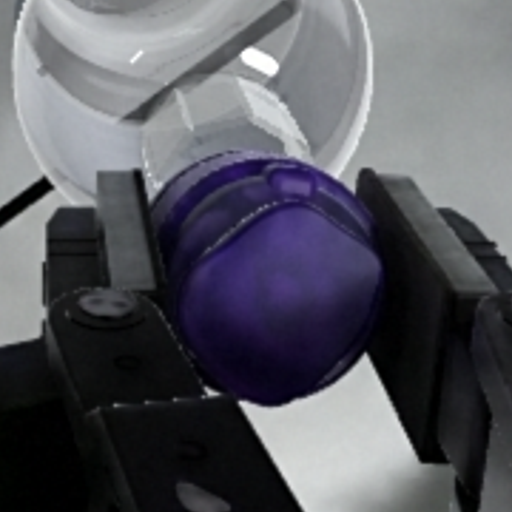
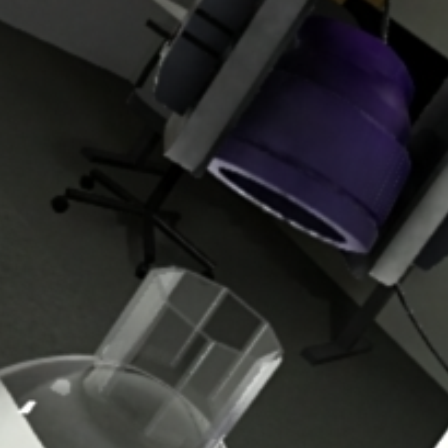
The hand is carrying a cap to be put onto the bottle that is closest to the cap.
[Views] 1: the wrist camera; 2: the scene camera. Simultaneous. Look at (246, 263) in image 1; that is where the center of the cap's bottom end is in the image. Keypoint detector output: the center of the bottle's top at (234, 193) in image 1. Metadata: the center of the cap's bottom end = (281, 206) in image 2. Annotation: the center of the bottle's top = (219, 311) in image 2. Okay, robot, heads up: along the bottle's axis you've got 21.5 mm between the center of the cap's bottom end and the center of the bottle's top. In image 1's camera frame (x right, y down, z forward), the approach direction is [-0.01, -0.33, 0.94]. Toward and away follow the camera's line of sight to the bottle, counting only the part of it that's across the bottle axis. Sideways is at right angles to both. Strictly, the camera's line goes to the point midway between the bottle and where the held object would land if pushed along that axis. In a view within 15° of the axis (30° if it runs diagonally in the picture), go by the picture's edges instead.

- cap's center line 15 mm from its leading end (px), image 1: (266, 282)
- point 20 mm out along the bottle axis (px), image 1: (257, 253)
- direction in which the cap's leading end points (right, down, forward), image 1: [0.01, 0.00, 1.00]
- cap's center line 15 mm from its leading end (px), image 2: (326, 128)
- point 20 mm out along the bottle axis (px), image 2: (285, 218)
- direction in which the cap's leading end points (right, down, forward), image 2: [-0.48, 0.87, -0.11]
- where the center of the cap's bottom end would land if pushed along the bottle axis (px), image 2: (210, 309)
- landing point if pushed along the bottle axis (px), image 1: (222, 198)
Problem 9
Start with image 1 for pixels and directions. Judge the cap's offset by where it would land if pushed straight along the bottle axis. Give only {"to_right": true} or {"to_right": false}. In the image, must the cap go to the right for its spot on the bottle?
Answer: {"to_right": true}
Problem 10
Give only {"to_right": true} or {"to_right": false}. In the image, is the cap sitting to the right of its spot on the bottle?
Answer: {"to_right": false}
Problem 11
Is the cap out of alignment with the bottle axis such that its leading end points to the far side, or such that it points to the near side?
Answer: far side
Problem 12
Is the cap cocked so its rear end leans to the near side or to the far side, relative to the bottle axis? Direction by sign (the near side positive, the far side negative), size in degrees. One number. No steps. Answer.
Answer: +18
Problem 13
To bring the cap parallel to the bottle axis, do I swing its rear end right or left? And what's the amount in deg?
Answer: 6 deg left
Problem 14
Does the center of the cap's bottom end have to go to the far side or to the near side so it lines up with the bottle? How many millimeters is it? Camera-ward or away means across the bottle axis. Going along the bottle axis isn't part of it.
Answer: 0.2 mm to the near side
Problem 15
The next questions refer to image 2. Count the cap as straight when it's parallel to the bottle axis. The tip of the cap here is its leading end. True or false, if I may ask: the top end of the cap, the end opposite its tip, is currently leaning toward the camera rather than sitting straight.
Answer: False
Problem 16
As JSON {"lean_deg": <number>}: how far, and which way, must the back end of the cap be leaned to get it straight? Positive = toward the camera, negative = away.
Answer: {"lean_deg": 18}
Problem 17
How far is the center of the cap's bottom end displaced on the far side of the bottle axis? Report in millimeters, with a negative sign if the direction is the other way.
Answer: -1.3
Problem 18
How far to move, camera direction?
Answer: 1.3 mm away from the camera.
